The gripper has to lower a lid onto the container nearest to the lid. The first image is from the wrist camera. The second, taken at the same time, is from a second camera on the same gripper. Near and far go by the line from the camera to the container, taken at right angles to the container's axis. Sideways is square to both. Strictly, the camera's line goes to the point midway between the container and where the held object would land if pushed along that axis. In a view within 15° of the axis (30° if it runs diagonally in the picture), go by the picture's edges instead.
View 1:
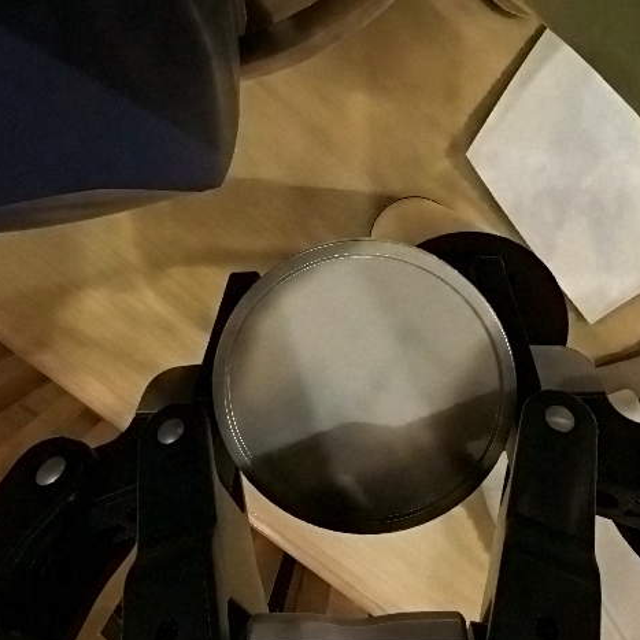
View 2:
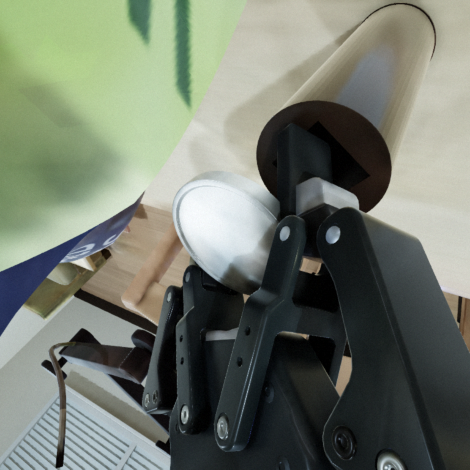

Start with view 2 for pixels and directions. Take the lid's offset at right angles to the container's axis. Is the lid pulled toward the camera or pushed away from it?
pushed

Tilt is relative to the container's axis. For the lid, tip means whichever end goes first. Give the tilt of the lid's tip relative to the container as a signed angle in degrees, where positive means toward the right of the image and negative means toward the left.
+4°

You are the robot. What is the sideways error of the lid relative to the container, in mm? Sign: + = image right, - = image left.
-11.8 mm
